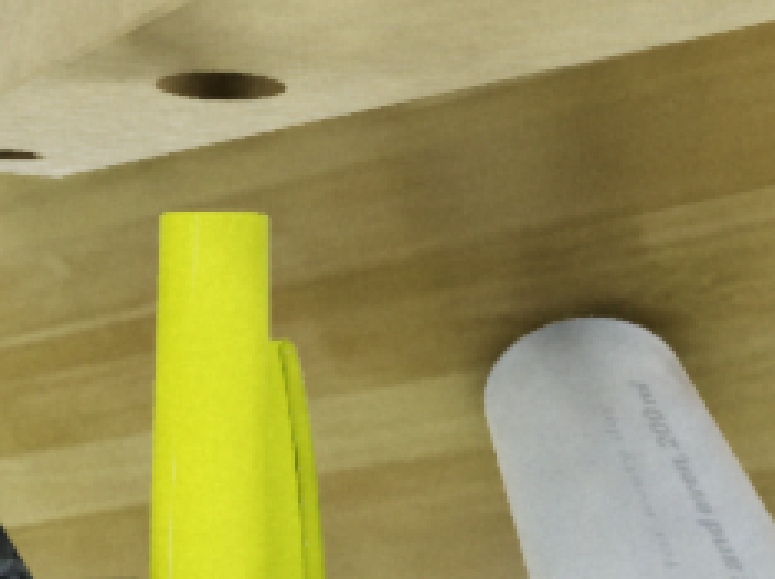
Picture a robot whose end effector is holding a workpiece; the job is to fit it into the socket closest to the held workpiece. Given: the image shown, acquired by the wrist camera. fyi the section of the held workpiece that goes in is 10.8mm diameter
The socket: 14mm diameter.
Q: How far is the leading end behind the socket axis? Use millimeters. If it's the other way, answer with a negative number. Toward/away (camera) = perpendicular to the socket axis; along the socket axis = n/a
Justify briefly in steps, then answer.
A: Leading end at (214, 214), socket at (220, 87)
Gap along the axis ≈ 13.8 mm
Pushed straight in, it lands at (218, 76)
Its miss has a component of 10.2 px toward the viewer
Scale that way ≈ 2.14 px/mm
Offset = 10.2 / 2.14 = 4.8 mm
Final answer: -4.8
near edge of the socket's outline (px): (221, 71)
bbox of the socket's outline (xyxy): [154, 71, 286, 100]
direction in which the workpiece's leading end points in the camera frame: [0.00, -0.99, 0.13]
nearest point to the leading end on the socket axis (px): (216, 217)
